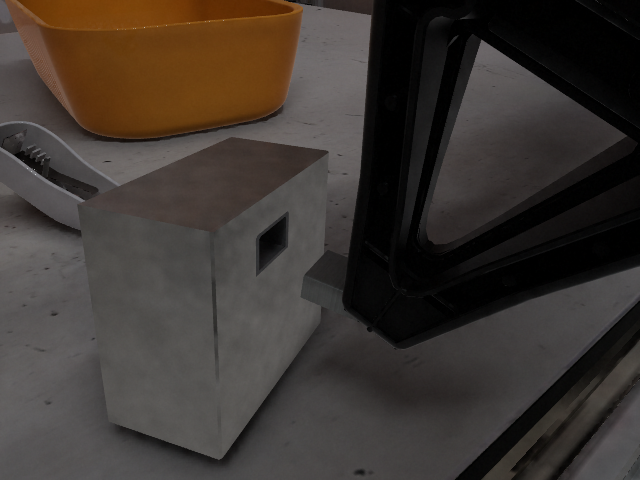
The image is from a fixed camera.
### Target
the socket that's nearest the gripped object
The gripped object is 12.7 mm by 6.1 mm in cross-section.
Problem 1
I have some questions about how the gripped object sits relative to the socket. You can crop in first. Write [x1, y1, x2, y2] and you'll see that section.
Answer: [170, 190, 350, 370]
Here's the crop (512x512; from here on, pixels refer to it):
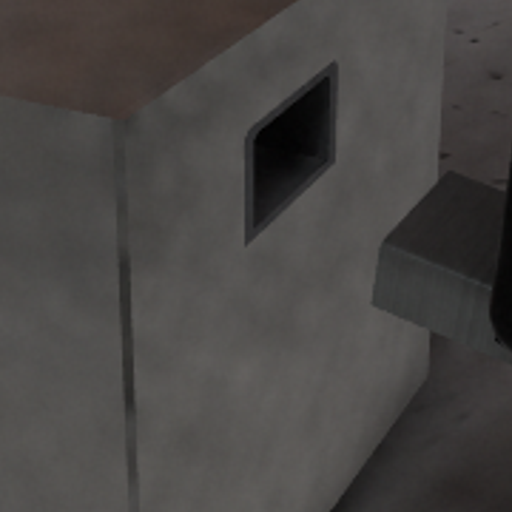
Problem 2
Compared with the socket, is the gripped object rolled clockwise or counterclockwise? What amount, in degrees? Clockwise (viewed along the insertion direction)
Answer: counterclockwise, 6°
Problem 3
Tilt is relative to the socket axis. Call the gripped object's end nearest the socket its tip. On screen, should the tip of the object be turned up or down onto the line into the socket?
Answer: down
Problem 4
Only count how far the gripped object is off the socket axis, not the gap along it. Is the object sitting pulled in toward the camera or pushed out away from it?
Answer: Pulled in toward the camera, 6.8 mm.
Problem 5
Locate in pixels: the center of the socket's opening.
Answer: [293, 148]
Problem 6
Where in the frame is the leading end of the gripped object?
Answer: [411, 234]
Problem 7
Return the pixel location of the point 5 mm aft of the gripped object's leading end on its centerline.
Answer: [468, 257]
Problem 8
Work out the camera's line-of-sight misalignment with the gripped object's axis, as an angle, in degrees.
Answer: 73°
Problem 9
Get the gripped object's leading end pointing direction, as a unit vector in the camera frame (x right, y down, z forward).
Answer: [-0.89, -0.34, 0.30]
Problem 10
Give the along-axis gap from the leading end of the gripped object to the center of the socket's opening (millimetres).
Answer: 14.4 mm
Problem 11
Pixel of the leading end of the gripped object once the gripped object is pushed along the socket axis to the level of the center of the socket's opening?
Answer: [249, 199]
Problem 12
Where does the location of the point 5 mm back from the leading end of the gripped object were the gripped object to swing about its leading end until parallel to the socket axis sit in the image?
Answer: [471, 247]
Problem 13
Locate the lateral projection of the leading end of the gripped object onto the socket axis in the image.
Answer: [449, 180]
